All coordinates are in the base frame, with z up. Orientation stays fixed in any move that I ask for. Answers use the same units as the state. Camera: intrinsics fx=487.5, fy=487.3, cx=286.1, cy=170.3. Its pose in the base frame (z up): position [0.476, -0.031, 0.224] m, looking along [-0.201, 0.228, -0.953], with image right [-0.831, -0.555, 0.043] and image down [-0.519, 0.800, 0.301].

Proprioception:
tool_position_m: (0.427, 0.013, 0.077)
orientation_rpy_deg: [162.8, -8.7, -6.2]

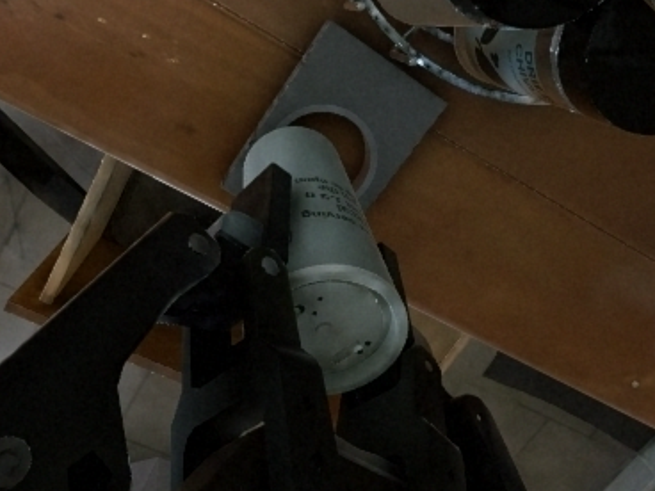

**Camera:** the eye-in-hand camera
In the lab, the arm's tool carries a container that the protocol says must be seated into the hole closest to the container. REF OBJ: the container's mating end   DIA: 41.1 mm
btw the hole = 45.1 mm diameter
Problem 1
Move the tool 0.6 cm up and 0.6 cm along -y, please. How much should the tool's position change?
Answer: (0.000, -0.006, 0.006)

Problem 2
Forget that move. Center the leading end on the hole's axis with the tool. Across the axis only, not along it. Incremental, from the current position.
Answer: (-0.012, -0.008, 0.000)
